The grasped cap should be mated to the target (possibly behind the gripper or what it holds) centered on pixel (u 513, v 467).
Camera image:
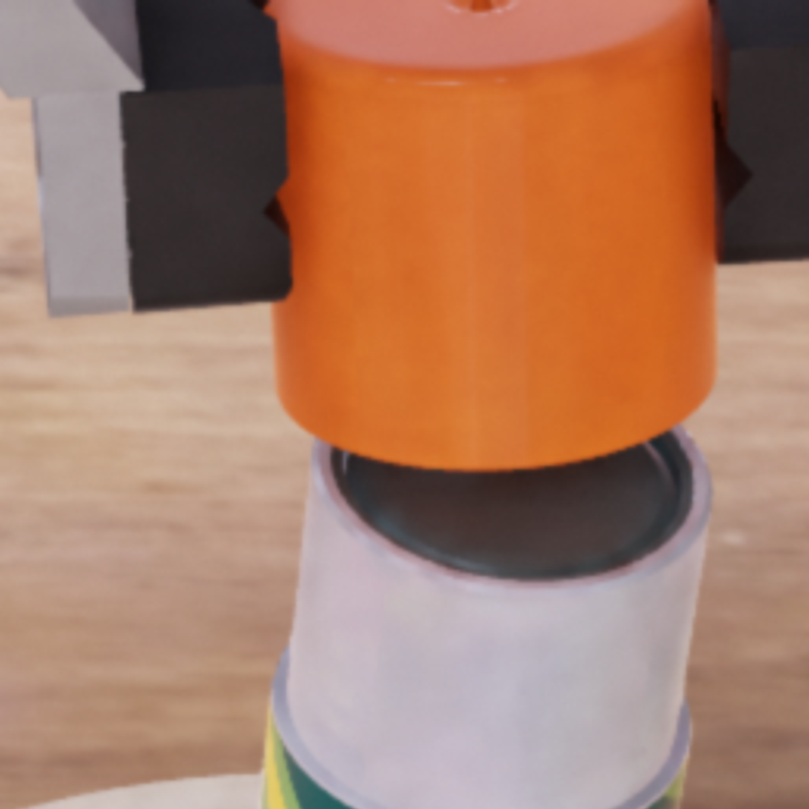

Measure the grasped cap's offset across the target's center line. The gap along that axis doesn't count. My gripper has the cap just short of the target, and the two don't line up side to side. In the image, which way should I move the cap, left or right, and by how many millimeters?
Right, 1.7 mm
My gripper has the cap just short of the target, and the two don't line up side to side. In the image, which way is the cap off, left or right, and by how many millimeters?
Left, 1.7 mm
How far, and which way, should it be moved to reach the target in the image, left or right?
1.7 mm right
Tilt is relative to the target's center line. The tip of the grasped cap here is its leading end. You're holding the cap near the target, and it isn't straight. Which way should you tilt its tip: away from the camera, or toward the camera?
away
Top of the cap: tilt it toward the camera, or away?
Toward
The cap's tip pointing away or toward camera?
toward
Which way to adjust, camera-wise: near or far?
Near.
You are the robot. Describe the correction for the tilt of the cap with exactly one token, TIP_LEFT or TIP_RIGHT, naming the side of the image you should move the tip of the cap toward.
TIP_LEFT
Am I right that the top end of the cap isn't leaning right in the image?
Yes
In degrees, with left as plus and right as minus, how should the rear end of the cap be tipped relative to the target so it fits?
-9°
